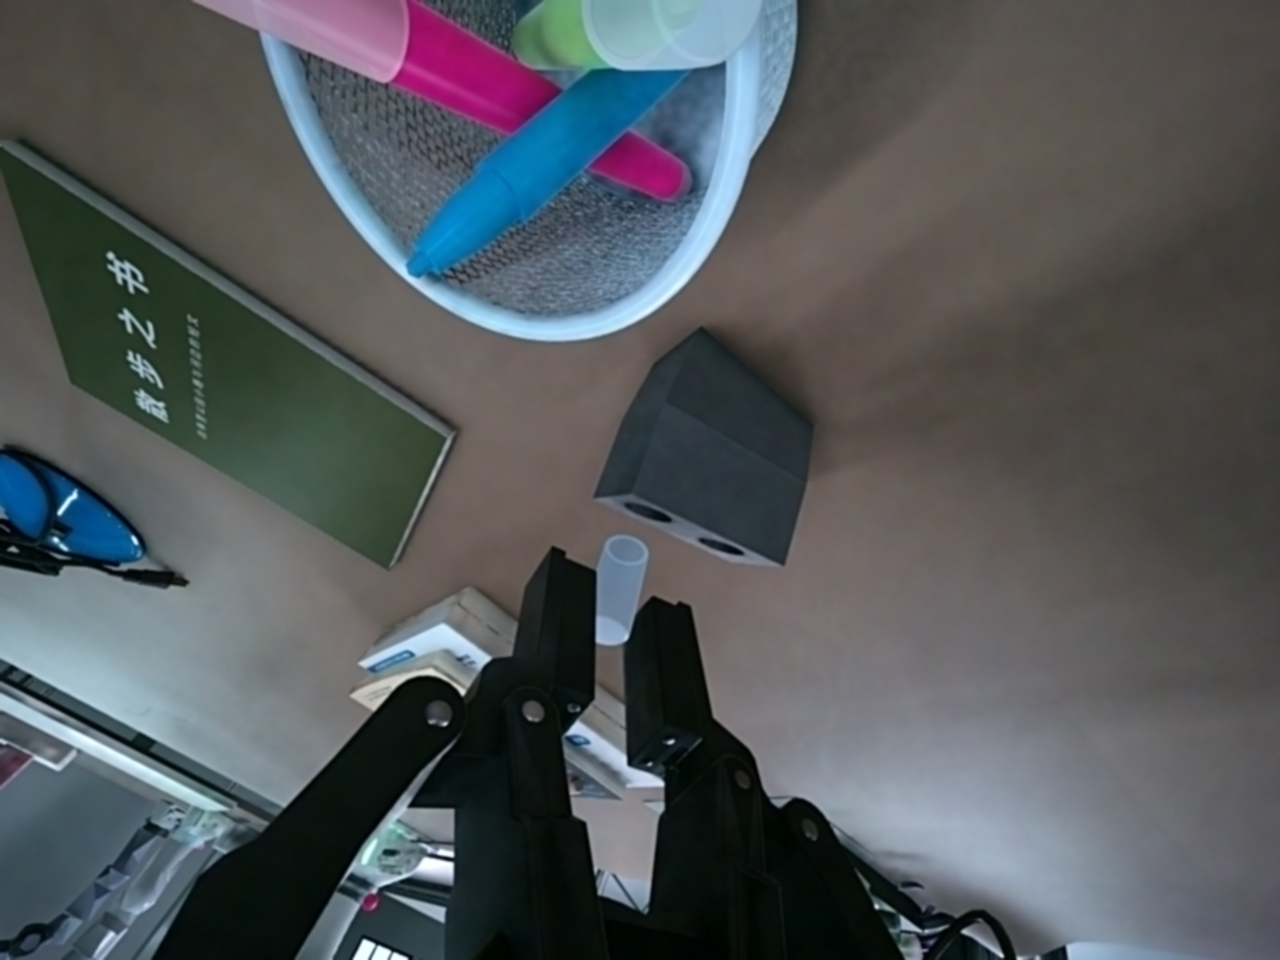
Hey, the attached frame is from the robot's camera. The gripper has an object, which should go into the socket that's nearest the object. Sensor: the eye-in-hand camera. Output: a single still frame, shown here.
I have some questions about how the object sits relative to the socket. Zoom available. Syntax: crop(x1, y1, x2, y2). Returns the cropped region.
crop(520, 440, 750, 670)
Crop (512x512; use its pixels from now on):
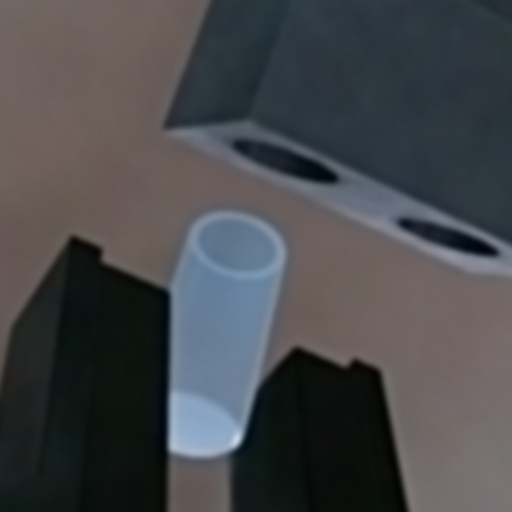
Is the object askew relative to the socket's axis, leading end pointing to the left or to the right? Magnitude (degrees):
3.2 degrees left
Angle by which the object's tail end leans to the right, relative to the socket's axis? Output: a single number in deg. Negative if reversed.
3.2
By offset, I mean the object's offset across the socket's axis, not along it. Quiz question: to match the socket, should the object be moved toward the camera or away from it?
Toward it
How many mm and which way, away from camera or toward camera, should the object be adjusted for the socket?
6.6 mm toward the camera.
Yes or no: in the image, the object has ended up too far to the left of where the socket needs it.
Yes
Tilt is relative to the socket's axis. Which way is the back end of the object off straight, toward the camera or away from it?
Toward the camera, by 32.2°.
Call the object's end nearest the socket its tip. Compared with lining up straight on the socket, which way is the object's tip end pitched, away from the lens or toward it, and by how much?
Away from the lens, 32.2°
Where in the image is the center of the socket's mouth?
(285, 162)
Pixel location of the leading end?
(237, 246)
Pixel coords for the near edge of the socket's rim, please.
(289, 150)
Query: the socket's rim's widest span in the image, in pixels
114
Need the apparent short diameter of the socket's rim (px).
23
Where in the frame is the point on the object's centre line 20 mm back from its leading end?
(207, 351)
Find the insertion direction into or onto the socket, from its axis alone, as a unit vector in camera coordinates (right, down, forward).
[0.33, -0.91, 0.26]
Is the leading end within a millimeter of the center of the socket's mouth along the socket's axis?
no
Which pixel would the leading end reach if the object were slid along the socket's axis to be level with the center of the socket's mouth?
(265, 164)
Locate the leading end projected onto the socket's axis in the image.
(255, 246)
